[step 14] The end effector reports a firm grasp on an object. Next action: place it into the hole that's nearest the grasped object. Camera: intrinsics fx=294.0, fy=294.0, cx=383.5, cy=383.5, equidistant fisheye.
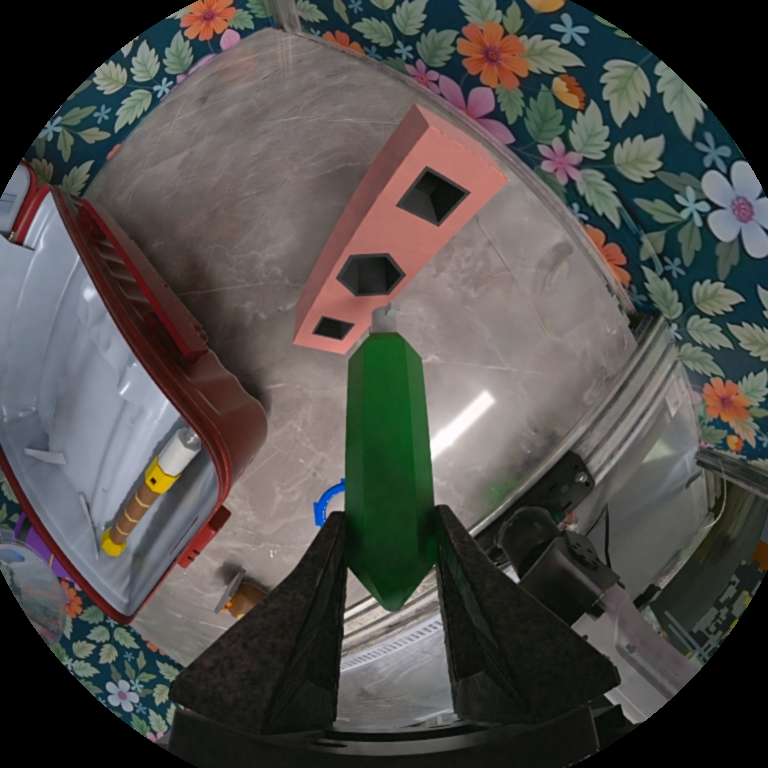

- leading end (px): [383, 314]
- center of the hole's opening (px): [370, 276]
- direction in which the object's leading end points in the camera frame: [-0.02, -0.88, 0.48]
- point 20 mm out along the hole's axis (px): [371, 305]
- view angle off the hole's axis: 46°
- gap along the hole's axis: 24 mm
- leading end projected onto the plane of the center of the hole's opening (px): [381, 278]
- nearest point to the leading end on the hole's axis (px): [371, 312]

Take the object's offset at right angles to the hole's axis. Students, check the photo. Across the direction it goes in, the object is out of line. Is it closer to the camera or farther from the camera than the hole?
Farther

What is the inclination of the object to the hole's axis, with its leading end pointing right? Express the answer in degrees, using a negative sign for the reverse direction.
1

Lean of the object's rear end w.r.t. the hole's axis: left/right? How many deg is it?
left, 1°

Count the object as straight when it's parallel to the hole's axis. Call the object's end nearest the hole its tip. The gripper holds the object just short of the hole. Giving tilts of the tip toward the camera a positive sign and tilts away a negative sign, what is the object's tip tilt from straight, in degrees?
-6°

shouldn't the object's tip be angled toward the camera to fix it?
yes
